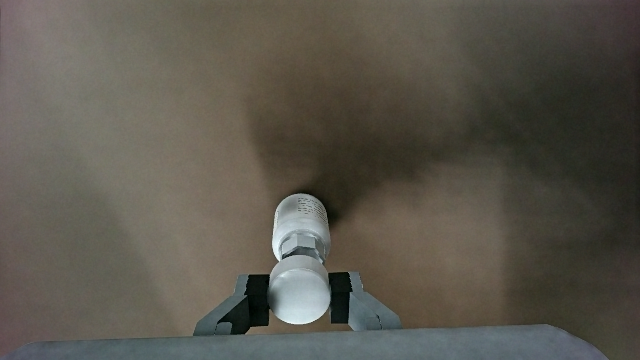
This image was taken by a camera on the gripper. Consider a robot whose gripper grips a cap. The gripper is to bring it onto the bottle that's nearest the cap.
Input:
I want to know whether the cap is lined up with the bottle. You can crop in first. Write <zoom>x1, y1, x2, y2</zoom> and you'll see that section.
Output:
<zoom>260, 220, 370, 330</zoom>
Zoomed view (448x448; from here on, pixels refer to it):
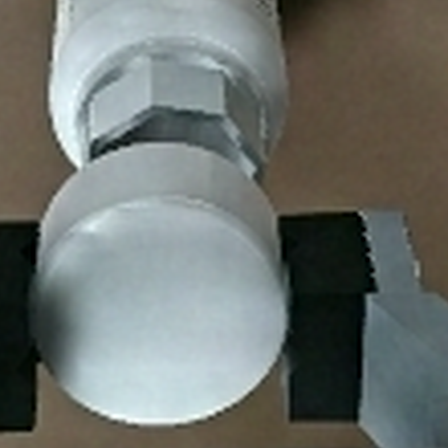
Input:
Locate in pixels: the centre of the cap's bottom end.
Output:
(160, 250)
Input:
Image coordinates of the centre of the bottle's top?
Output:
(172, 184)
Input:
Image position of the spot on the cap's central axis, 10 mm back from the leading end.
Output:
(160, 297)
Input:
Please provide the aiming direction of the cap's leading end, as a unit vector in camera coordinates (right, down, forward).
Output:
[-0.05, -0.29, 0.96]
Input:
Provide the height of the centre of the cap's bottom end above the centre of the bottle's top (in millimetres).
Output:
10
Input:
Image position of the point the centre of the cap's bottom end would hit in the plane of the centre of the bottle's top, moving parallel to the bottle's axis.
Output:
(159, 197)
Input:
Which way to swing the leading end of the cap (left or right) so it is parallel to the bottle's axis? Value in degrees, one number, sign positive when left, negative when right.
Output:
0.4
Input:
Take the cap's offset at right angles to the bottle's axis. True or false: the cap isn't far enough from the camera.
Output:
False
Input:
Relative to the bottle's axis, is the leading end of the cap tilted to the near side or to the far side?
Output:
far side
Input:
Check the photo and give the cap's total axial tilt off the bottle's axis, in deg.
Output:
7.1
